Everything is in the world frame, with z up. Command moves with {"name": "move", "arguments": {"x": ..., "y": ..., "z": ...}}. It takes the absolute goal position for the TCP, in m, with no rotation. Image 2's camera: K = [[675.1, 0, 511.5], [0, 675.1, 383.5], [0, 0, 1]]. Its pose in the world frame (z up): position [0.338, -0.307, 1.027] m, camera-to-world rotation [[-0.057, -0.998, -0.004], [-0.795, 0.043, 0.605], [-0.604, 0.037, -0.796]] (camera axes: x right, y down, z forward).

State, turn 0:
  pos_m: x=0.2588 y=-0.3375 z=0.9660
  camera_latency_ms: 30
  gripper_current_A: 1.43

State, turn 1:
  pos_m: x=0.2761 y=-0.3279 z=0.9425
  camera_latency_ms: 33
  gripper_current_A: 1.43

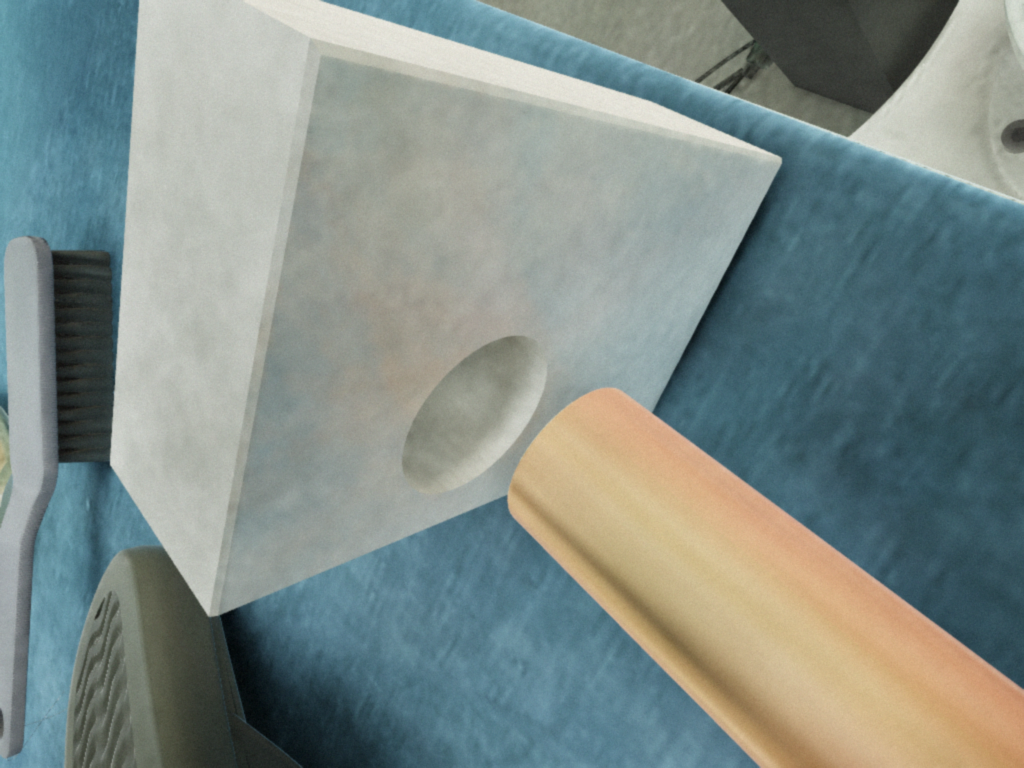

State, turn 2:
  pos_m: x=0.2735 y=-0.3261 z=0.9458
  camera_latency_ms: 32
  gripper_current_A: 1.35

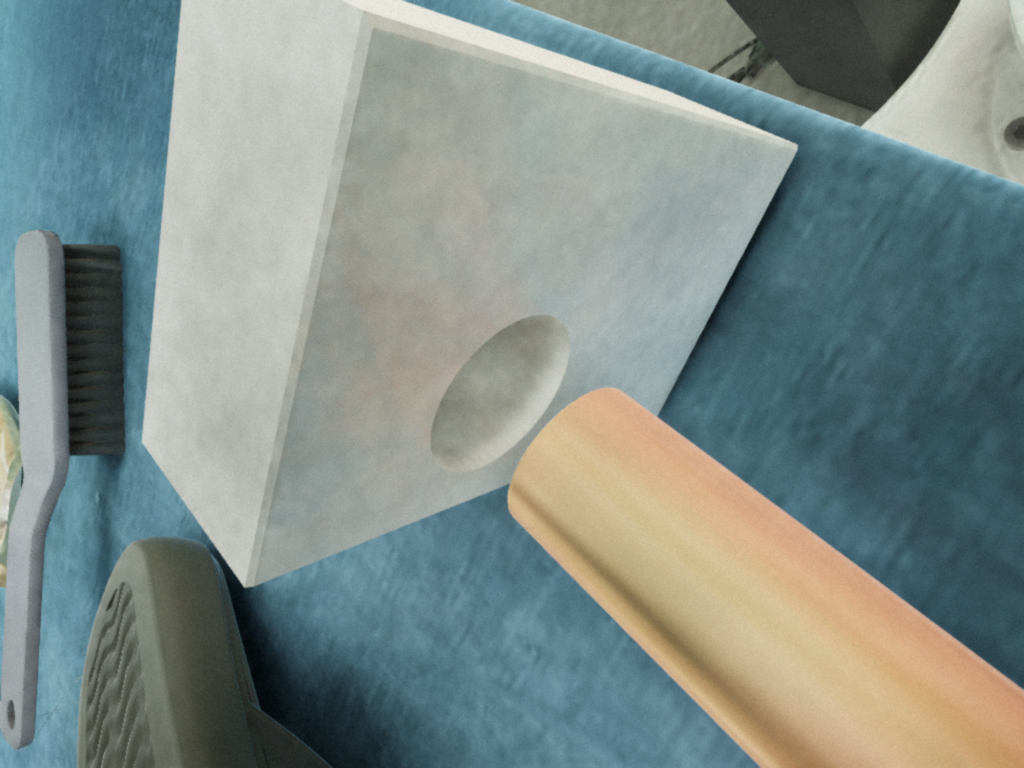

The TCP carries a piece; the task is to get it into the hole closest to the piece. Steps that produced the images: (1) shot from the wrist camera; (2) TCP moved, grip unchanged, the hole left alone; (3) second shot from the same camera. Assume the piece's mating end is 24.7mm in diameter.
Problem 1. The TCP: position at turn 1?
x=0.2761 y=-0.3279 z=0.9425
